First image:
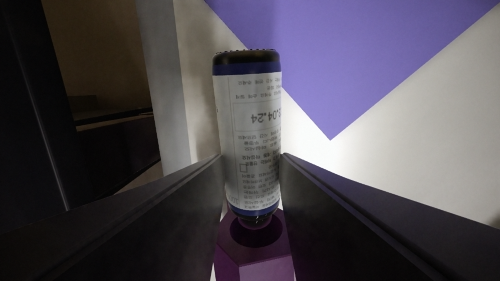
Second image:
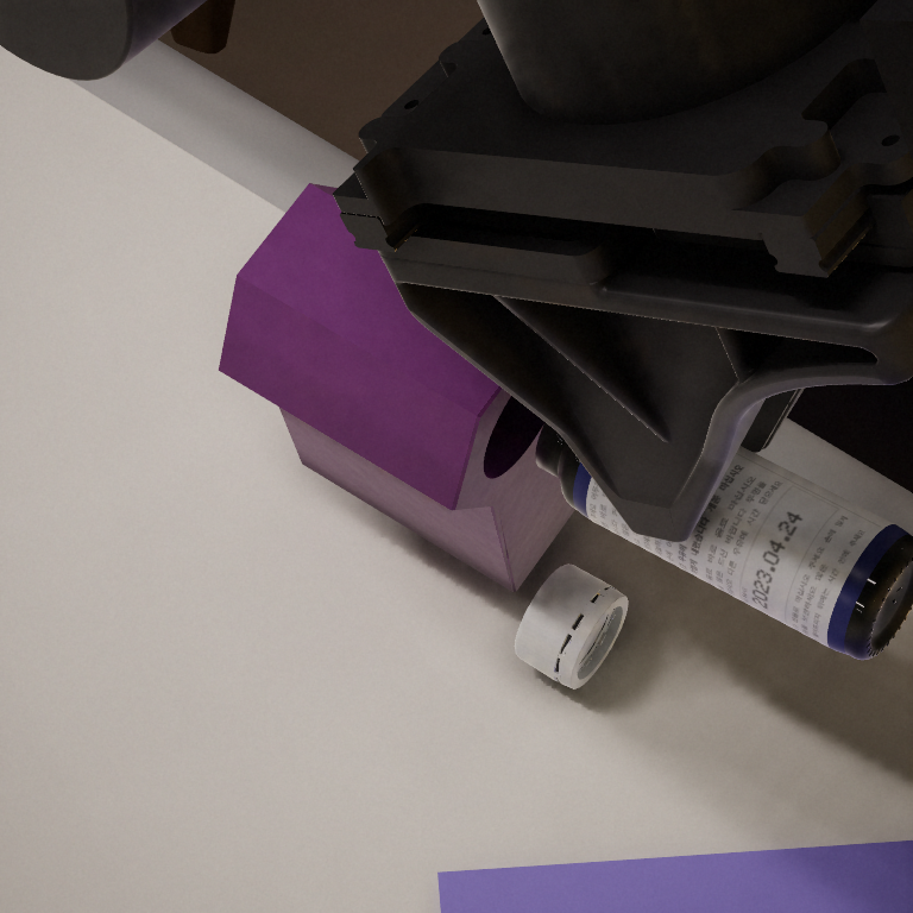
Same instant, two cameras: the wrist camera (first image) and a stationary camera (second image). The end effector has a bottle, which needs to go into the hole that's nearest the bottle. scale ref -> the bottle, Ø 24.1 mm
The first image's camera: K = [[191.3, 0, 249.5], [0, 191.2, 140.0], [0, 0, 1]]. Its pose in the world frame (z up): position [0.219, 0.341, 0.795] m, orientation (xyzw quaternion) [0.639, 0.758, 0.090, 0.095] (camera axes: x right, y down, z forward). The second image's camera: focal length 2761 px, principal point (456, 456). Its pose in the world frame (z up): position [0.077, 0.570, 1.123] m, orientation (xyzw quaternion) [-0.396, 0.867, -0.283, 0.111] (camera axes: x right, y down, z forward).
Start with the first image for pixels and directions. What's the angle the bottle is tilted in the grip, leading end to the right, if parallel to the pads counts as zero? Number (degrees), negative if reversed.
1.4
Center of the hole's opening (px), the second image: (524, 416)
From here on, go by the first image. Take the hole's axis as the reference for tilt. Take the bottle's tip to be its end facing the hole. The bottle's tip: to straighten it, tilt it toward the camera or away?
Toward, by 6.1°.
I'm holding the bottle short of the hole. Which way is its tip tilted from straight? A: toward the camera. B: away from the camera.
B
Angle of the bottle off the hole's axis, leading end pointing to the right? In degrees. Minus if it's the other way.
-0.6
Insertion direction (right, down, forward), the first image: [0.07, 0.96, 0.26]
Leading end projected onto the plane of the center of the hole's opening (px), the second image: (525, 408)
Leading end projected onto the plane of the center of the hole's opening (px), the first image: (255, 230)
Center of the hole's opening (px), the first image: (256, 226)
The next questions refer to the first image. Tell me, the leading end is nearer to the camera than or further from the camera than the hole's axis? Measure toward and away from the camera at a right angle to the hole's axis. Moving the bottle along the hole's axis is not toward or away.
Nearer
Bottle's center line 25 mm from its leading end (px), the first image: (252, 169)
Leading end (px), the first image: (254, 216)
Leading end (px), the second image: (560, 429)
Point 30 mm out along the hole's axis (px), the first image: (252, 170)
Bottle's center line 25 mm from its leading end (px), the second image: (676, 489)
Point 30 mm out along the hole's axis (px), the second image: (661, 496)
